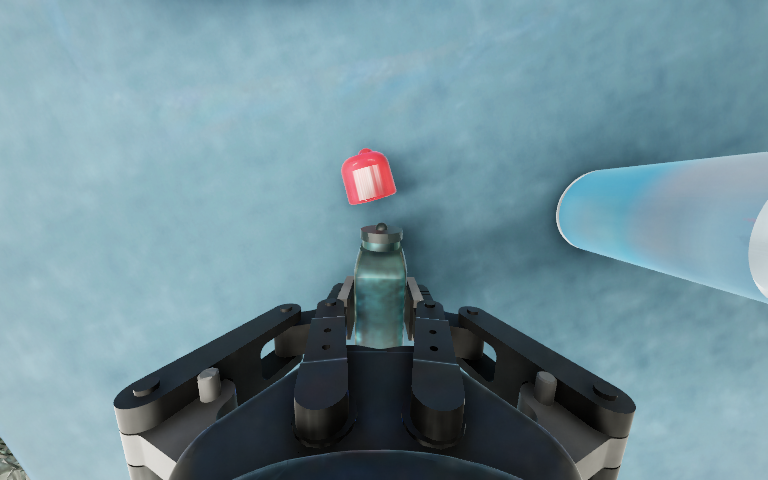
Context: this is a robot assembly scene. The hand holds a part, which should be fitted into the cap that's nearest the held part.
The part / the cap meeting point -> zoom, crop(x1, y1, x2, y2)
crop(280, 140, 500, 360)
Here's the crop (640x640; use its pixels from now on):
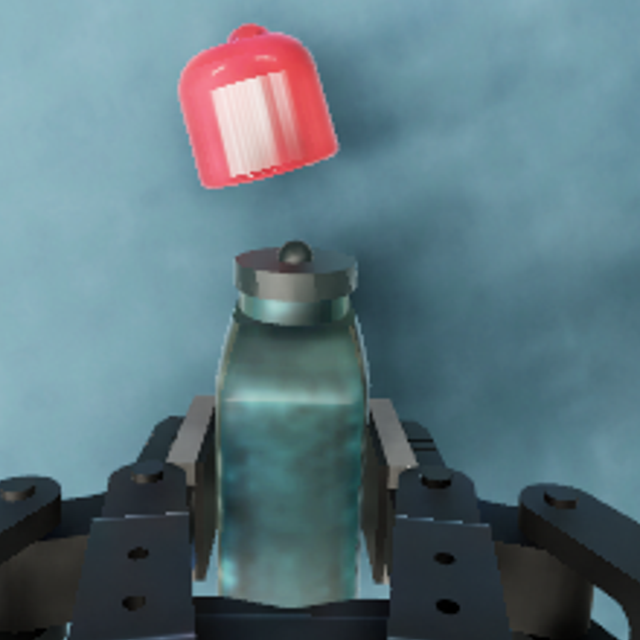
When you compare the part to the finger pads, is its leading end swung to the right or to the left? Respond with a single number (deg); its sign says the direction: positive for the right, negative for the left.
0
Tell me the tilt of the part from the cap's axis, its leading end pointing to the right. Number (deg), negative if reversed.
16
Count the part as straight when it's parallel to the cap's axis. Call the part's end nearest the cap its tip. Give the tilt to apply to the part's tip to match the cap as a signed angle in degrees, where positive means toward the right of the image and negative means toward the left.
-16°
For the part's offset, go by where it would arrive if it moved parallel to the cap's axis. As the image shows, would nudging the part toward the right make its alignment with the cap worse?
Yes
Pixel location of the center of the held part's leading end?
(296, 239)
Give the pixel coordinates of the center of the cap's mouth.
(271, 170)
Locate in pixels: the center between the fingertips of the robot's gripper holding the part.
(291, 450)
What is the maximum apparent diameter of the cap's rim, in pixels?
121
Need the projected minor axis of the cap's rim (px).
9
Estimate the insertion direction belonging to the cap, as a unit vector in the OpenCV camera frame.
[-0.25, -0.94, -0.24]
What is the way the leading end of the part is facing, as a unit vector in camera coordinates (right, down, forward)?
[0.02, -0.96, -0.27]
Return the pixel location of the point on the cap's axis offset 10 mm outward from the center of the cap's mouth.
(284, 217)
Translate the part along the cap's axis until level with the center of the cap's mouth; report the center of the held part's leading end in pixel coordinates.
(278, 173)
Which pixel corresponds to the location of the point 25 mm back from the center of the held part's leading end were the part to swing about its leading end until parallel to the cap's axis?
(328, 358)
